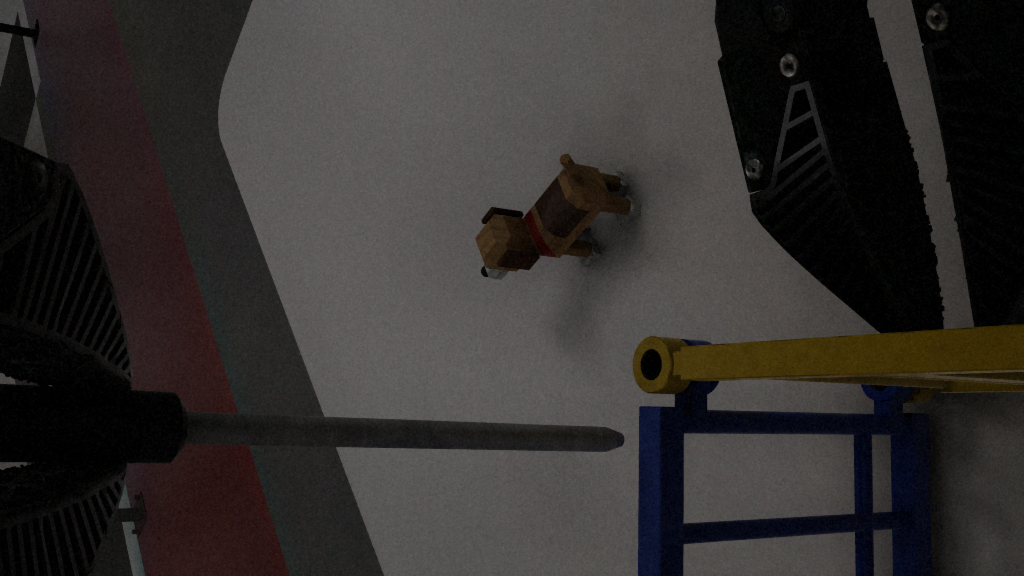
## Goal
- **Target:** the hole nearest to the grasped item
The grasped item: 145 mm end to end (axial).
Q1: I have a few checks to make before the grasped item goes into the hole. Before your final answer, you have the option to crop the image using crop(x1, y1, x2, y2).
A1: crop(470, 316, 730, 576)
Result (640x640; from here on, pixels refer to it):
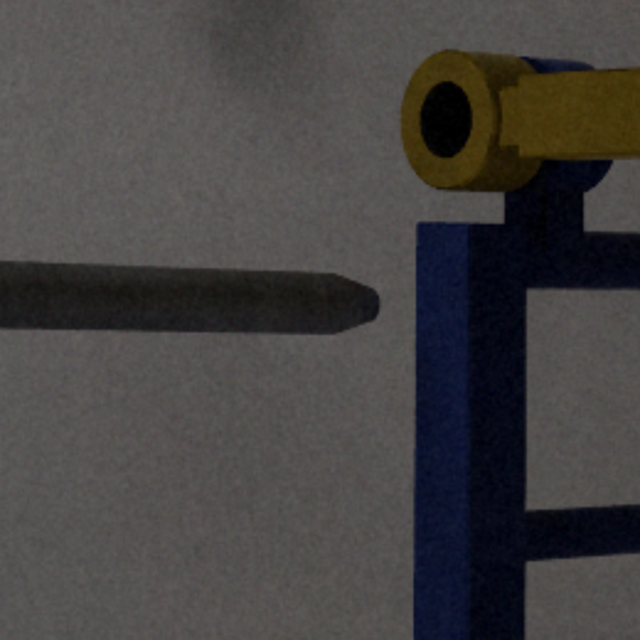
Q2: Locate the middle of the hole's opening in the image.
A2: (445, 119)
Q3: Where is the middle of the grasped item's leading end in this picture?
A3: (368, 304)
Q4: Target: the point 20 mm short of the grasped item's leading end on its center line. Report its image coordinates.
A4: (211, 300)
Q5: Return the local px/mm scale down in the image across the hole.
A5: 10.1
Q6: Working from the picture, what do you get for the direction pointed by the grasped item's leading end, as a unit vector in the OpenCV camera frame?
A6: [0.80, 0.10, 0.60]
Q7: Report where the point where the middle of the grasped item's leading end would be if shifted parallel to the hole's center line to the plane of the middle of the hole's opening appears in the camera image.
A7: (415, 304)
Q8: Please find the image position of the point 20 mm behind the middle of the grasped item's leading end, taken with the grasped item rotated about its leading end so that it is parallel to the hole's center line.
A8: (207, 304)
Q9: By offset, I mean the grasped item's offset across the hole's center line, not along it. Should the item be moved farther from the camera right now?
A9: No
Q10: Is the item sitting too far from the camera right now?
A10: Yes
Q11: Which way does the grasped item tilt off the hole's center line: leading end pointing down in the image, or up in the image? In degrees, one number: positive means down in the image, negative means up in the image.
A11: 1
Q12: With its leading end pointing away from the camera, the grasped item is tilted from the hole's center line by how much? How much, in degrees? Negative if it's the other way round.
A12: 2
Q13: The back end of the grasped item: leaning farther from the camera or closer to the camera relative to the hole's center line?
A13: Closer
